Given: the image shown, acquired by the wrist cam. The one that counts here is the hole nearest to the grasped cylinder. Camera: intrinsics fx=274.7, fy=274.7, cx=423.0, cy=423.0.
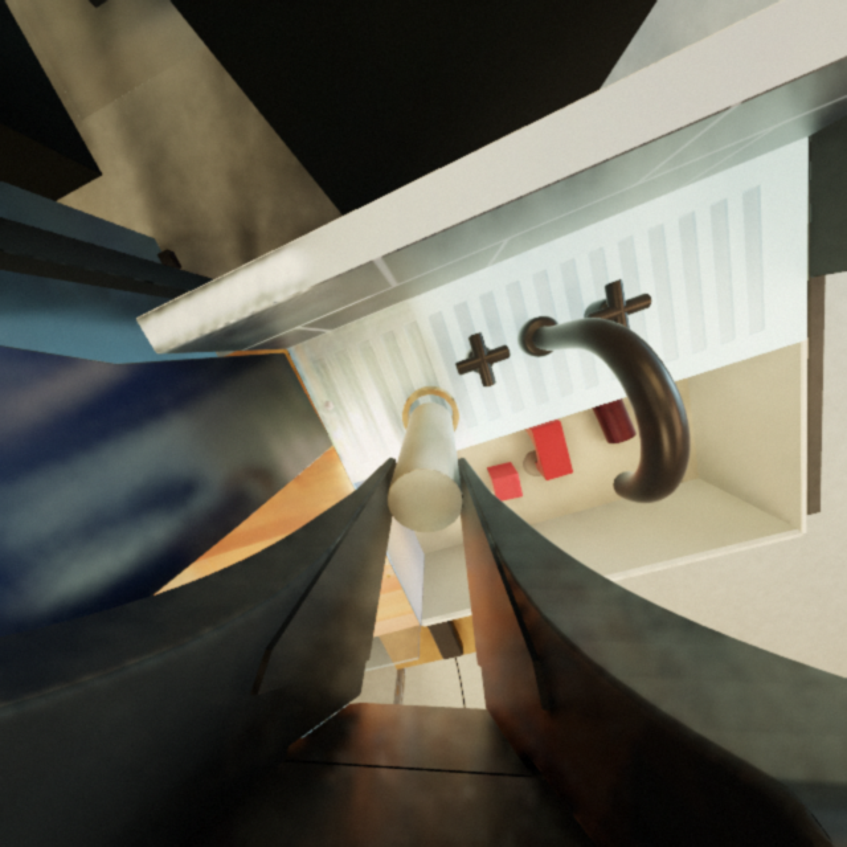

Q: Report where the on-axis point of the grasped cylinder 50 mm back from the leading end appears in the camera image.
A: x=428, y=456

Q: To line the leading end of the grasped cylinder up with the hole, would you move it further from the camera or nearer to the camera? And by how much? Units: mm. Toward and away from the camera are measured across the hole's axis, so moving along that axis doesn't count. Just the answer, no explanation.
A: nearer, 2 mm

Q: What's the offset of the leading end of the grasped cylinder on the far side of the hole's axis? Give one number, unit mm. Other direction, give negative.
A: 2

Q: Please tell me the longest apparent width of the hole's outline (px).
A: 46 px

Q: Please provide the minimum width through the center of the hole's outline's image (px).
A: 44 px

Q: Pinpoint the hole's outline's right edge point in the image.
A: x=453, y=418

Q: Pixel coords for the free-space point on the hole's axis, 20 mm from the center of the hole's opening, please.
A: x=430, y=425

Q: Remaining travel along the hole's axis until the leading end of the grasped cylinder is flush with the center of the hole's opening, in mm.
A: Hard to tell at this size: roughly 0 to 12 mm. A closer look would help.

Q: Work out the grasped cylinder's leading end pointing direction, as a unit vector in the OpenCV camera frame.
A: [0.05, -0.35, 0.94]

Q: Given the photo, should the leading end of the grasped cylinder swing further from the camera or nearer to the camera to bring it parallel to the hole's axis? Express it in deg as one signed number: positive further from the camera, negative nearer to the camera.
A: 4

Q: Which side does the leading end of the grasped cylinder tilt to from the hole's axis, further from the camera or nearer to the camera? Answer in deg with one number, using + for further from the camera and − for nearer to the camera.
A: -4

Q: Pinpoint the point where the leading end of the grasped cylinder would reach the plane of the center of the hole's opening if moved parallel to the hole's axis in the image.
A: x=430, y=419

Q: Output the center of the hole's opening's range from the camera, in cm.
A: 19.5 cm

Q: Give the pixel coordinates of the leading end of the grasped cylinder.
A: x=430, y=422

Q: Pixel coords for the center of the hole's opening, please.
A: x=430, y=417

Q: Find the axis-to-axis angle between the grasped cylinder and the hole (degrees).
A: 4°
